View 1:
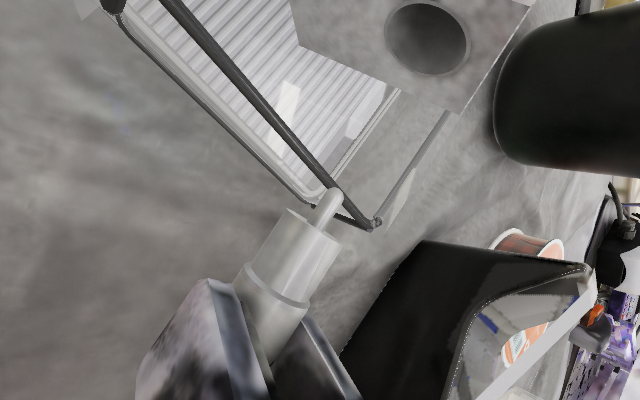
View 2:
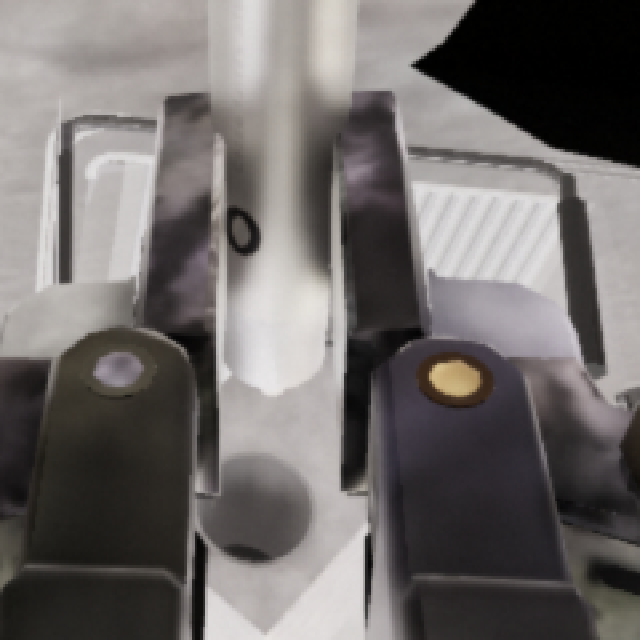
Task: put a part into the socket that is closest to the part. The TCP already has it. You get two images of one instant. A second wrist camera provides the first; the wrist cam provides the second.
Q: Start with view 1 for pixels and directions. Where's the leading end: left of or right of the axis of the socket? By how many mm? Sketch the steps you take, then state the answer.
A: Leading end at (339, 188), socket at (424, 42)
Gap along the axis ≈ 35.2 mm
Pushed straight in, it lands at (427, 44)
Its miss has a component of 4.0 px right
Scale that way ≈ 4.93 px/mm
Offset = 4.0 / 4.93 = 0.8 mm
Final answer: 0.8 mm right

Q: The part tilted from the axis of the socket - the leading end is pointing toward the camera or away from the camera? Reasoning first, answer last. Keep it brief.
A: Leading end at (339, 188)
20 mm back along its center line: (279, 281)
If it were straight, that would be at (279, 285)
The difference has a component of 2.3 px away from the camera
At about 0.83 px/mm, that's 2.3 / 0.83 = 2.8 mm
Its rear end leans asin(2.8 / 20) = 8° that way, so its leading end points toward the camera
Final answer: Toward
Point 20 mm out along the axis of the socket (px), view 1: (376, 120)
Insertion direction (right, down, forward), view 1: [0.52, -0.84, 0.17]
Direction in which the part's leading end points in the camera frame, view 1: [0.54, -0.84, 0.03]
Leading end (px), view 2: (271, 389)
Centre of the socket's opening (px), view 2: (254, 507)
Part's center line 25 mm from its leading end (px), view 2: (275, 253)
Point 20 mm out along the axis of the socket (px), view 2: (266, 443)
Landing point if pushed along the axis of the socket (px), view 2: (250, 511)
